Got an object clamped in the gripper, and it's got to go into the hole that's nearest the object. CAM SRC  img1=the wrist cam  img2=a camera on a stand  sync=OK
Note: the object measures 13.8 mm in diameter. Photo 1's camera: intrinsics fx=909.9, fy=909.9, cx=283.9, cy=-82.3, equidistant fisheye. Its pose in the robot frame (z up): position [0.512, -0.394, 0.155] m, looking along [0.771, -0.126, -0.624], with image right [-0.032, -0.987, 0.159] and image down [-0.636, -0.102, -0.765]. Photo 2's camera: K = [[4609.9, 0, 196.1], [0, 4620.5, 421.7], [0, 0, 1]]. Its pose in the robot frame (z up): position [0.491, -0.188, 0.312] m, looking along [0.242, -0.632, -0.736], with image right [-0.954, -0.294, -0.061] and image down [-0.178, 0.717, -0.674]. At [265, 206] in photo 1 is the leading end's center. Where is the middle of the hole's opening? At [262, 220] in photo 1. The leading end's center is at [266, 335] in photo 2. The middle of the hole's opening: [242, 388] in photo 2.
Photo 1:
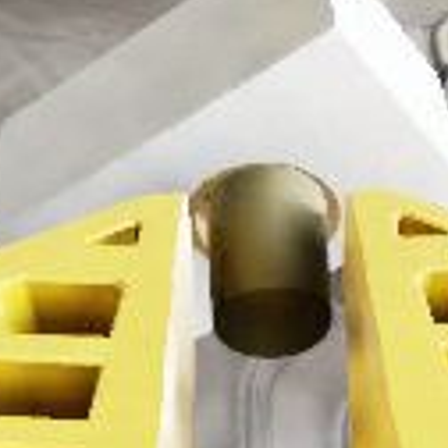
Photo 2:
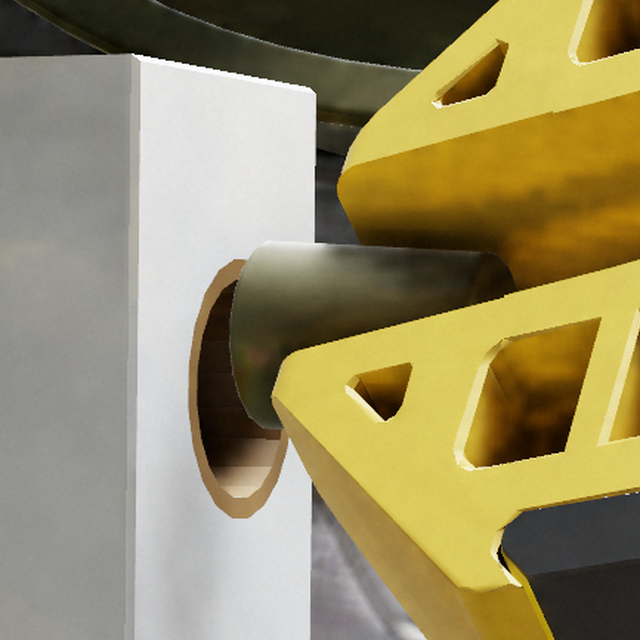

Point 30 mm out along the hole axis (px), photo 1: [278, 421]
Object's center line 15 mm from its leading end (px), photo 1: [271, 303]
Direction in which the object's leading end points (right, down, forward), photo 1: [-0.05, -0.43, 0.90]
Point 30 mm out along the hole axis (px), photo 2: [621, 391]
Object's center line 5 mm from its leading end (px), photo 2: [328, 335]
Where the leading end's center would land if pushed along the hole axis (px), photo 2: [214, 335]
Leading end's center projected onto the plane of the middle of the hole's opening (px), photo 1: [263, 183]
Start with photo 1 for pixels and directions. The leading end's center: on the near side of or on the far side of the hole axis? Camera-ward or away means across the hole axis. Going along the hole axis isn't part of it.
Near side
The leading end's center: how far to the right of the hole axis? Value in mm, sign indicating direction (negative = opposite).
1
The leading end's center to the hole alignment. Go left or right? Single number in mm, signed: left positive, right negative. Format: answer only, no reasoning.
1
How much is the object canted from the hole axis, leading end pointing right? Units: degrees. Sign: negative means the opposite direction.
0.9
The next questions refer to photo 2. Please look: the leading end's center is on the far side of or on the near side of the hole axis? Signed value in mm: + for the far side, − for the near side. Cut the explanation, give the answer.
-5
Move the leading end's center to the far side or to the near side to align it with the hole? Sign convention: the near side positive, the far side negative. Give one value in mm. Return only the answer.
-5
